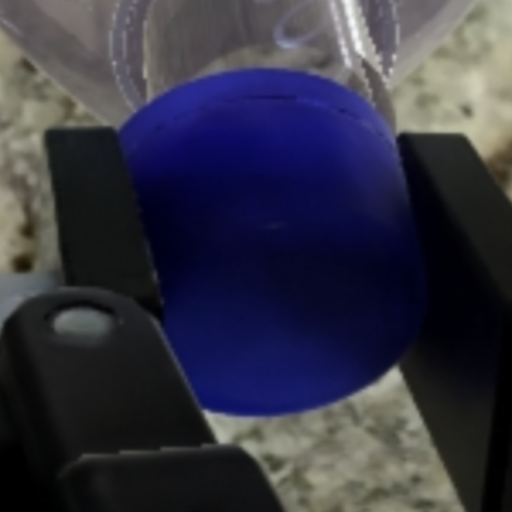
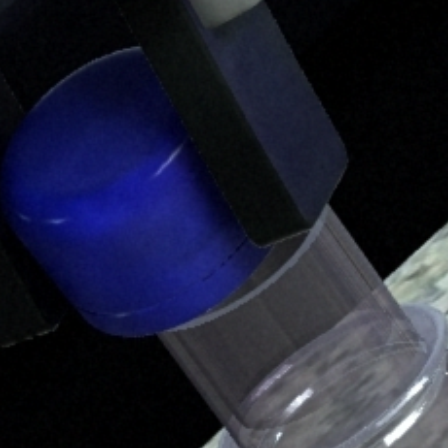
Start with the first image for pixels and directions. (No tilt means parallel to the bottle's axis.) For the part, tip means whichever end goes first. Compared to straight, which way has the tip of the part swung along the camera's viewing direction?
Toward the camera

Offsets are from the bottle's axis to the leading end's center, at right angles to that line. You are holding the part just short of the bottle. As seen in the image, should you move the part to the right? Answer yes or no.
Yes
